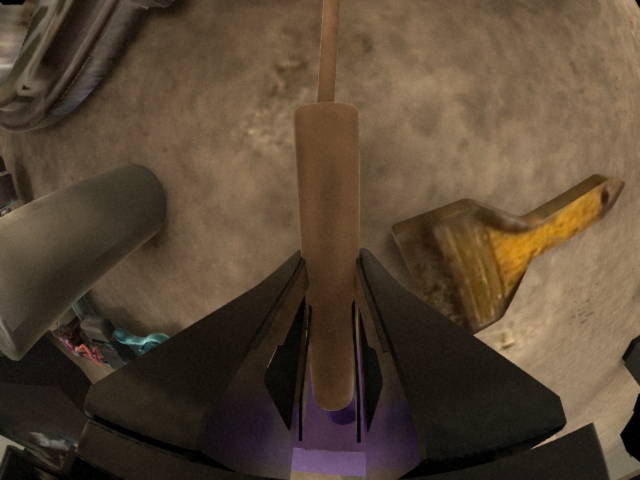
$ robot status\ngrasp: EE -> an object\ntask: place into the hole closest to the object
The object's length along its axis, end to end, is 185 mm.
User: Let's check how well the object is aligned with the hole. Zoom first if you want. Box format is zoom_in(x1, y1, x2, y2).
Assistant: zoom_in(190, 220, 450, 480)
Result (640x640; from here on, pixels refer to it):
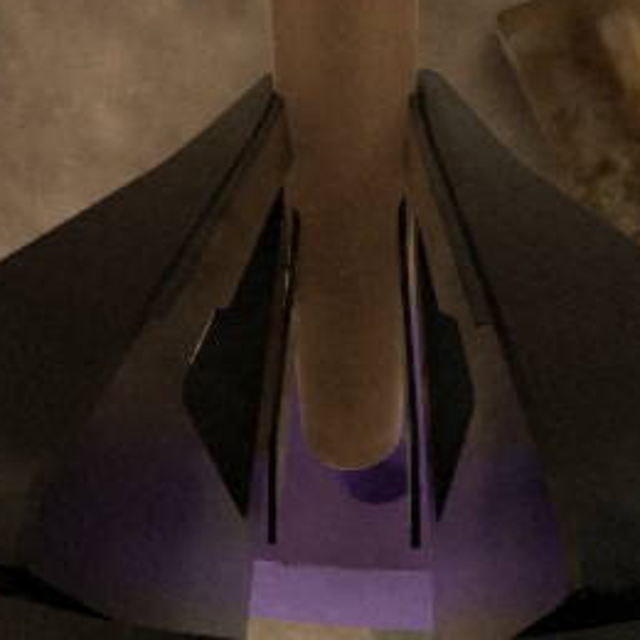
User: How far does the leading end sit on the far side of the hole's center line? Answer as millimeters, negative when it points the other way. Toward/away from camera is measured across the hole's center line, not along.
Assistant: -9.7
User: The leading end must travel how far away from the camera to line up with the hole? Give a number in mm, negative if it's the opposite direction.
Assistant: 9.7
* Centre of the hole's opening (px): (379, 469)
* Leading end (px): (351, 437)
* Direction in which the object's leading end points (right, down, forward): [0.03, 0.93, 0.38]
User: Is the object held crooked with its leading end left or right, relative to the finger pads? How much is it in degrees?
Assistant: Left, 1°
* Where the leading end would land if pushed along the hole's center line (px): (369, 506)
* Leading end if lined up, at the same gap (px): (363, 395)
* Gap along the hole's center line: 31.1 mm
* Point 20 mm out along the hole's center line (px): (370, 424)
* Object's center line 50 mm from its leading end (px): (351, 242)
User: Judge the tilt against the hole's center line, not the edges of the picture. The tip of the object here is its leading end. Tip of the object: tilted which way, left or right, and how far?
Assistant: 8° to the left
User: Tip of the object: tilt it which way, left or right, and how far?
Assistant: 8° to the right
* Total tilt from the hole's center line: 8°
